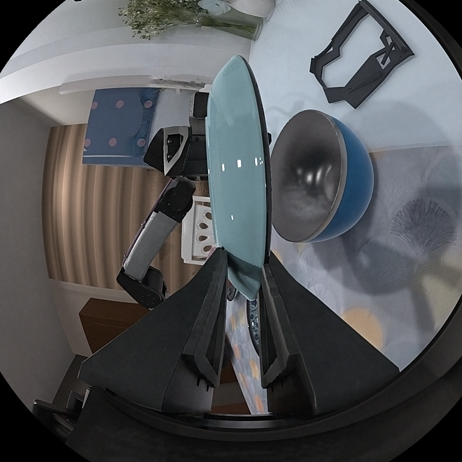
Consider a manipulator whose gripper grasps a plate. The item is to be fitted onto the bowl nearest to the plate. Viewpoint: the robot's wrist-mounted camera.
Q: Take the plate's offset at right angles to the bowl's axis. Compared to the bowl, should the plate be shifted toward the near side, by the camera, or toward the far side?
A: Toward the far side, 7 mm.
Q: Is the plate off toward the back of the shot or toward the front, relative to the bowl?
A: Toward the front
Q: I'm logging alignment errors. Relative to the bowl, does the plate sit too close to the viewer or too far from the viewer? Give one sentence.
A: It sits too close to the viewer.
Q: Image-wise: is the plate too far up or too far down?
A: Too far down
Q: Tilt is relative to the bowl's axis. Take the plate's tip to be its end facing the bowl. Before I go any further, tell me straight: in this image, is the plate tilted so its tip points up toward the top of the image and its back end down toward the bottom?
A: Yes
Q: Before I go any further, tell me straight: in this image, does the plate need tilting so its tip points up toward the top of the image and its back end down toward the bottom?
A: No
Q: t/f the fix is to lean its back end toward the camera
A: true
